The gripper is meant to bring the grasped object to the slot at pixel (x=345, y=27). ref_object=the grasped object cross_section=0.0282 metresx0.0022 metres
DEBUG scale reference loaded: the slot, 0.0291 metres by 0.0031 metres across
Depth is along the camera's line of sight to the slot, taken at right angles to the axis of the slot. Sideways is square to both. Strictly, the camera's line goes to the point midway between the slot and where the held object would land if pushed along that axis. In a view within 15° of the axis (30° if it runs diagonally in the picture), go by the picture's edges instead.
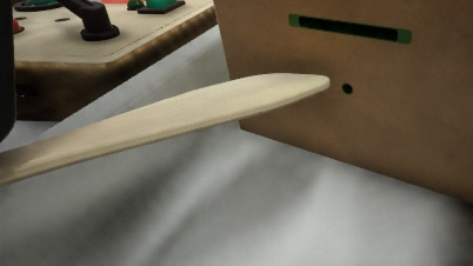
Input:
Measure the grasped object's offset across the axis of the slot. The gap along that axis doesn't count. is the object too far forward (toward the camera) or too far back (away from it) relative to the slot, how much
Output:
too far back, 17.2 mm

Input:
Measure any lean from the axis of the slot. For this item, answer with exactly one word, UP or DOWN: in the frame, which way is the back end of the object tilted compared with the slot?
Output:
UP

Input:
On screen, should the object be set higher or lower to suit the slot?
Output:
higher

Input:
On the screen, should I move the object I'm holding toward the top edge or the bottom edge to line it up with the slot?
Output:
top

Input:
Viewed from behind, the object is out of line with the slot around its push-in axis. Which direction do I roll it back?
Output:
Clockwise

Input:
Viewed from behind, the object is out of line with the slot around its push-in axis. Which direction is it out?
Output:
Counterclockwise
